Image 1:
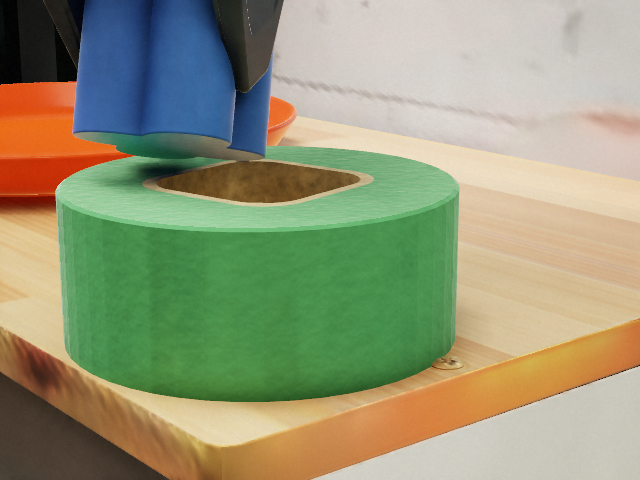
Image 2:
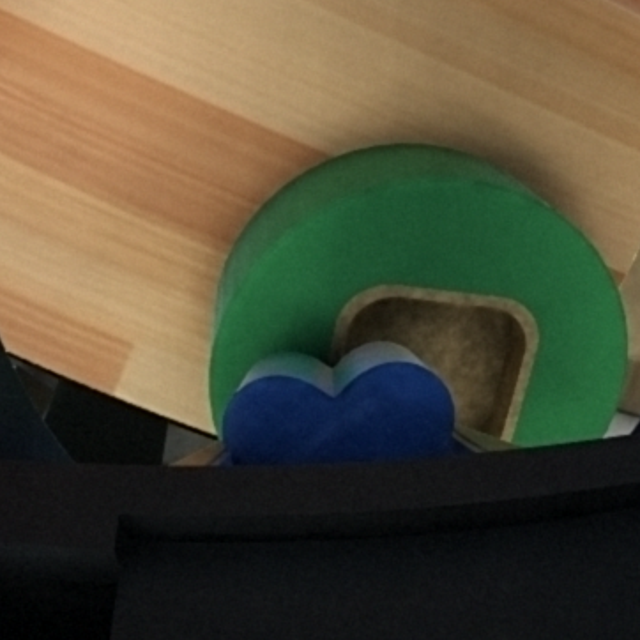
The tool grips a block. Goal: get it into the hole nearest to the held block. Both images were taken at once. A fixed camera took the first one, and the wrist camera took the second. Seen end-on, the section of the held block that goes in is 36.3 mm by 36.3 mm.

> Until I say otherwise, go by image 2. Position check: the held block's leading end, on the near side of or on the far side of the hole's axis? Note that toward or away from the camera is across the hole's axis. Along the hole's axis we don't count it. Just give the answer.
far side
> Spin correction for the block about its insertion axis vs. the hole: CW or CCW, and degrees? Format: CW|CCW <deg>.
CW 16
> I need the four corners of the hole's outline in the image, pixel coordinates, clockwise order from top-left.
(355, 290), (535, 312), (492, 468), (320, 454)
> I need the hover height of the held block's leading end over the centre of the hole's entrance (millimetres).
7 mm
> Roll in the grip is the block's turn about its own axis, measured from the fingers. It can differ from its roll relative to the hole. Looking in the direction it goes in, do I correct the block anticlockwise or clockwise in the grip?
clockwise
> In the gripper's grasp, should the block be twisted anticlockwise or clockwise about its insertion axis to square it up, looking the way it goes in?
Clockwise
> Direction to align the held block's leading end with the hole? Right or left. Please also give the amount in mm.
right, 20 mm
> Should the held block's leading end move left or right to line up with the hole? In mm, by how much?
right, 20 mm
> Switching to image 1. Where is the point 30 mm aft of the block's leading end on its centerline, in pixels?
(182, 14)
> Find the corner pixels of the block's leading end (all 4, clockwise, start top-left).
(55, 131), (207, 133), (277, 161), (139, 158)
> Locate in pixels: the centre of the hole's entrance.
(259, 180)
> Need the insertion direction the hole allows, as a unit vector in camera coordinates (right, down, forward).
[0.00, 0.97, 0.25]
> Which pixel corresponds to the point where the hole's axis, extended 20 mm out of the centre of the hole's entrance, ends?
(257, 90)
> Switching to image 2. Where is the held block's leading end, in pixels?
(339, 435)
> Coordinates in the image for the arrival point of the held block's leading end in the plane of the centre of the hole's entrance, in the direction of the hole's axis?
(335, 418)
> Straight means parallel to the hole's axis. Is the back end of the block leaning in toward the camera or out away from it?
toward
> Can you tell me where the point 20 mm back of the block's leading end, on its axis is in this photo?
(341, 456)
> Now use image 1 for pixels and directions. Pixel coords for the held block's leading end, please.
(170, 147)
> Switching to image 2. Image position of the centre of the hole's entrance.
(427, 386)
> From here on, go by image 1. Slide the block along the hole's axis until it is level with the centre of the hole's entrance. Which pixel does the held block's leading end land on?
(171, 178)
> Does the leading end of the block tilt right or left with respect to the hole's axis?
left
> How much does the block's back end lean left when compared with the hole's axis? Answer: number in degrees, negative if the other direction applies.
-6
